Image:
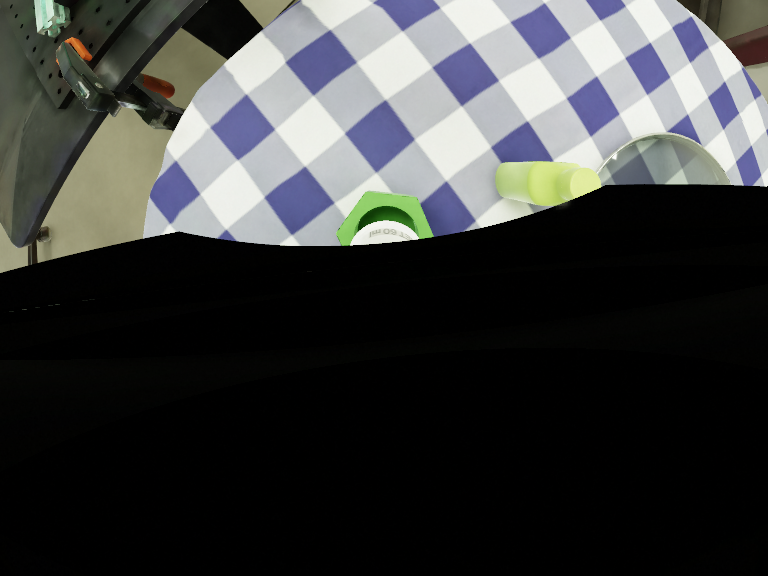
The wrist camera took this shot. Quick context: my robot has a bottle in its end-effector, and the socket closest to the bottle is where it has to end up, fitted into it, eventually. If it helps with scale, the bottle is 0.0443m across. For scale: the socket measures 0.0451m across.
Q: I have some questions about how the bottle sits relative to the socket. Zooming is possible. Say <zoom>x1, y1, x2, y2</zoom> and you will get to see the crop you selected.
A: <zoom>320, 190, 460, 330</zoom>
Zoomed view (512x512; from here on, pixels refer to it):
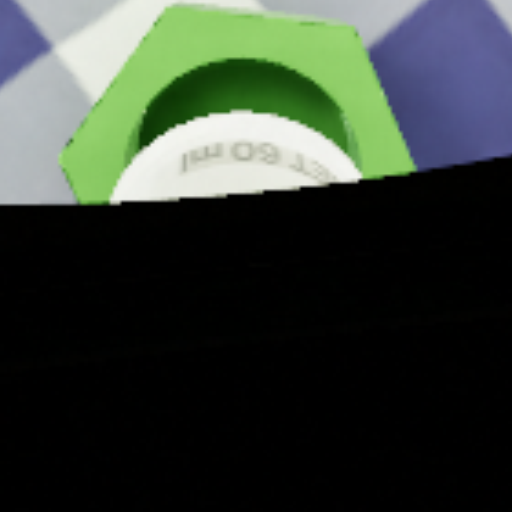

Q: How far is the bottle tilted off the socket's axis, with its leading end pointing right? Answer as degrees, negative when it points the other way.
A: -1

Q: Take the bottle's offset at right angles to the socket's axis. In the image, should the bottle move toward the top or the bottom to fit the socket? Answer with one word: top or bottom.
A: top

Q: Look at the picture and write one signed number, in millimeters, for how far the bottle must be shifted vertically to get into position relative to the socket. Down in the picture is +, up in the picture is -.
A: -4.8 mm

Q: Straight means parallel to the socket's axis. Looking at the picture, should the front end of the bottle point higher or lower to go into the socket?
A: lower
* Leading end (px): (241,241)
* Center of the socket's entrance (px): (242,177)
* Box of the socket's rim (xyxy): [123, 58, 362, 294]
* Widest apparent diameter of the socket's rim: 240 px
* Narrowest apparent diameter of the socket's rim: 235 px

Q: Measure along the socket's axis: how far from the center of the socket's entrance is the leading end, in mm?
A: Can't tell exactly when looking along the axis: about 23 to 51 mm. A look from the side would help.
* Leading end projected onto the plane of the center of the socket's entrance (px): (241,202)
